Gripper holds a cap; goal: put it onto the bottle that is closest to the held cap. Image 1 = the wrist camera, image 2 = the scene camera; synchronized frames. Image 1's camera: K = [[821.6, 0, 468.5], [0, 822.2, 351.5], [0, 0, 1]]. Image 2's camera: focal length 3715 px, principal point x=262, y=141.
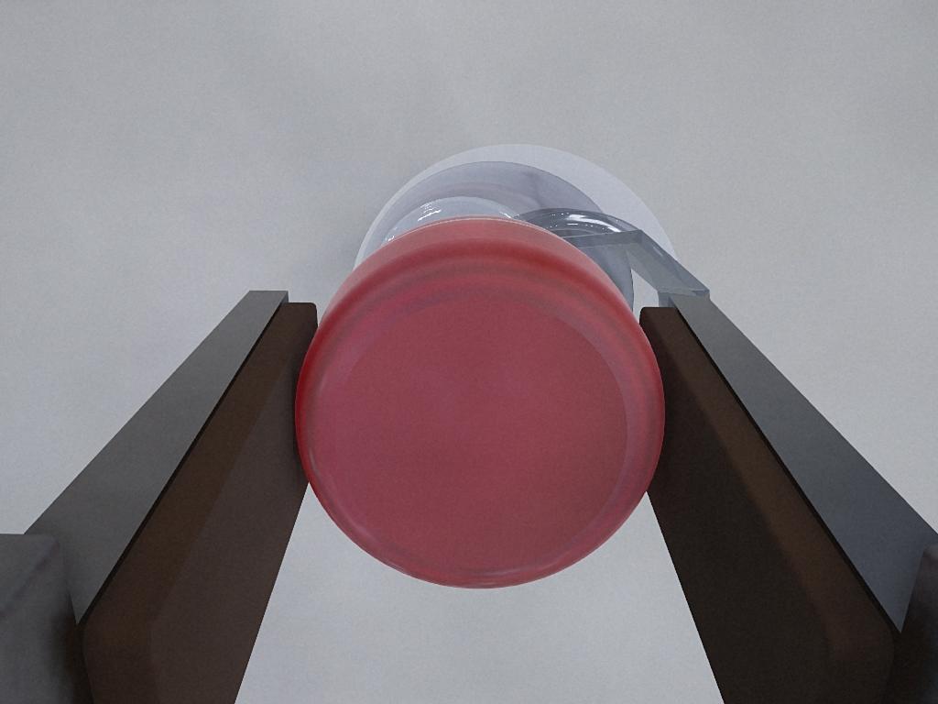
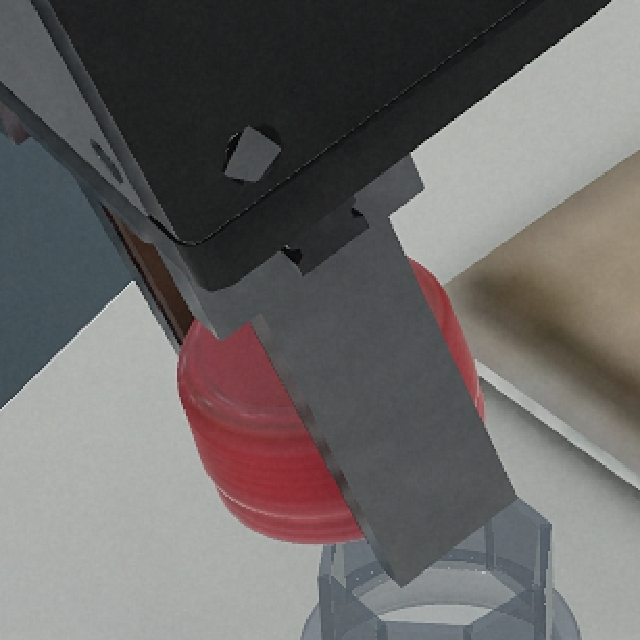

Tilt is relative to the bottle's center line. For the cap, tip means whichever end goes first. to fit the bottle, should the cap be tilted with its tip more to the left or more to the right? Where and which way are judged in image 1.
left

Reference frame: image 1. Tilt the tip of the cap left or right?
Left

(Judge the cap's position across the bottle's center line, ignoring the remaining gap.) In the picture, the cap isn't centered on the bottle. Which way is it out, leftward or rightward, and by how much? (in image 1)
Leftward, 14.8 mm

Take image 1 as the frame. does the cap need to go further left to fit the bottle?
no

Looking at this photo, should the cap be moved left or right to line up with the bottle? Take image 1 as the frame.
It should be moved right.

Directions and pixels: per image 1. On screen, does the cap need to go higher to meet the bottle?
Yes

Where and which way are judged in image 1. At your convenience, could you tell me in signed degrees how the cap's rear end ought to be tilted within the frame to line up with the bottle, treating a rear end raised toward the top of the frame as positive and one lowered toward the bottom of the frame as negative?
+11°
